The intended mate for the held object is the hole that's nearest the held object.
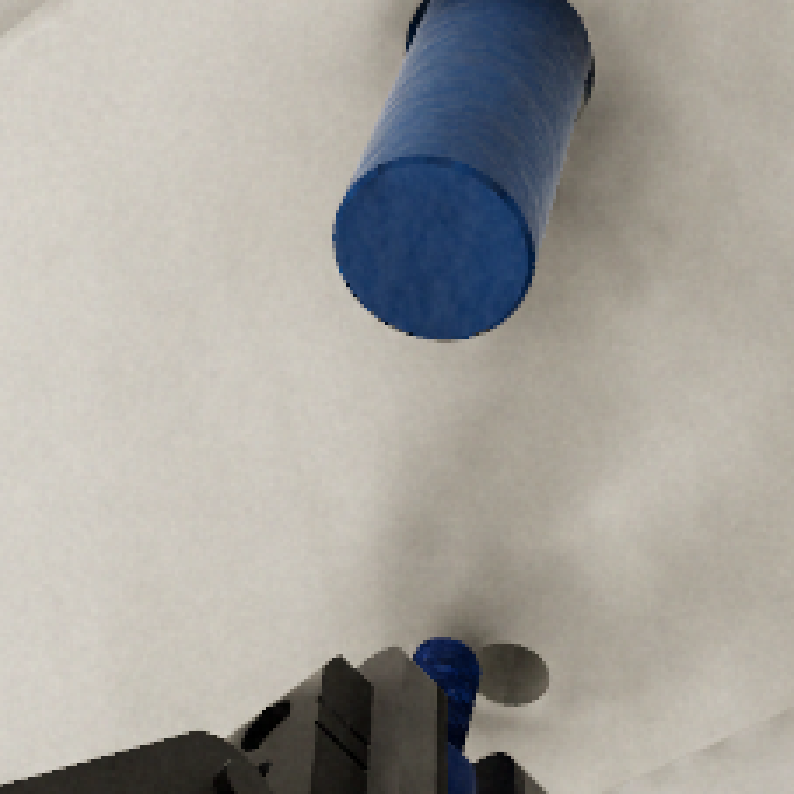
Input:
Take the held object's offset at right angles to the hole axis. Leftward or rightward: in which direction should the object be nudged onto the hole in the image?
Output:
Rightward
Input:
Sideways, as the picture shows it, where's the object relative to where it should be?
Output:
Too far left
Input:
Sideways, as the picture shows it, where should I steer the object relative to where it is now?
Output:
Further right
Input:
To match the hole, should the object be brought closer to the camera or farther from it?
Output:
Farther
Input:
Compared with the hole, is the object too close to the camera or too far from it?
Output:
Too close
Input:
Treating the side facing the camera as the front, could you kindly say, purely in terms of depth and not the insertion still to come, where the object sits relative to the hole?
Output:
In front of it
